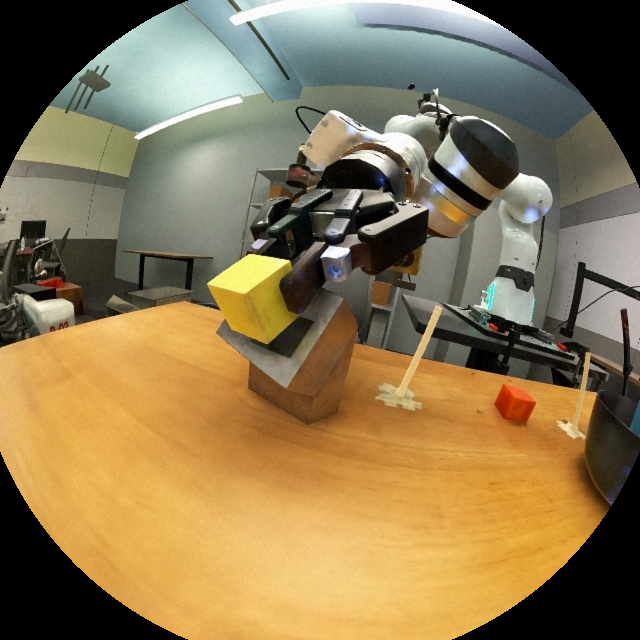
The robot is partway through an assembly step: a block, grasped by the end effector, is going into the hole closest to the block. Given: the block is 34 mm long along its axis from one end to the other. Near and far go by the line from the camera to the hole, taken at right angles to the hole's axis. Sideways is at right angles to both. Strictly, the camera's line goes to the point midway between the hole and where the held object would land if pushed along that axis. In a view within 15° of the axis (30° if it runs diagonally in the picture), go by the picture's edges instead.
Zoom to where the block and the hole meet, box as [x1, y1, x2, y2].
[210, 230, 390, 410]
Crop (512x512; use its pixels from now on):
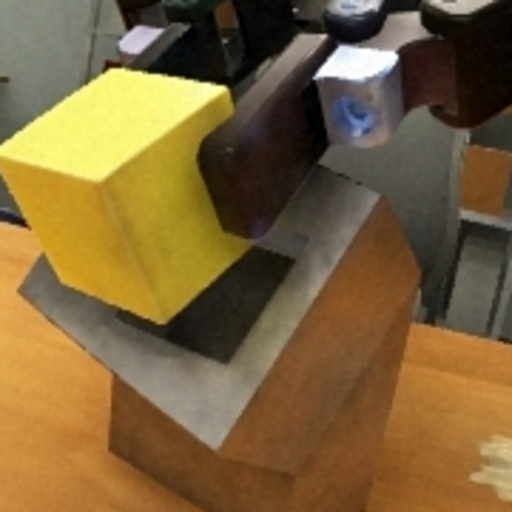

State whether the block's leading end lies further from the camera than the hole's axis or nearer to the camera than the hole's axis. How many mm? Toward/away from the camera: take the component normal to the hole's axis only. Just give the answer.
6.4 mm further

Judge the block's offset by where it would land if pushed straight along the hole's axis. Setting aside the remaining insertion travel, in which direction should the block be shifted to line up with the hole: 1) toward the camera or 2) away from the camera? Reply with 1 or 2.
1

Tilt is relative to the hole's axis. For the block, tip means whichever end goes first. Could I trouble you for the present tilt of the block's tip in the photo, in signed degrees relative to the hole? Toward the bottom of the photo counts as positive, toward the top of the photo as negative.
+22°

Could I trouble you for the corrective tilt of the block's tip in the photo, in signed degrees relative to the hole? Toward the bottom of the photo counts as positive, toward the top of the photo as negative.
-22°

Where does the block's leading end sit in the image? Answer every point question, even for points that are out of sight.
(161, 260)

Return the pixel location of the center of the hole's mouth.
(207, 279)

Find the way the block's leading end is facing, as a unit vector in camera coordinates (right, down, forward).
[0.14, 0.70, 0.70]

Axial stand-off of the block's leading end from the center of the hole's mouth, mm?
7.4 mm

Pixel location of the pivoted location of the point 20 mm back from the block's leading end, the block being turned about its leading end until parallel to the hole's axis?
(104, 218)

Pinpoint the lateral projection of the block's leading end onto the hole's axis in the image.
(190, 266)

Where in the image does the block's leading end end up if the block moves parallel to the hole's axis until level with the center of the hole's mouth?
(179, 273)

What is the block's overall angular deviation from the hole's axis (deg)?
23
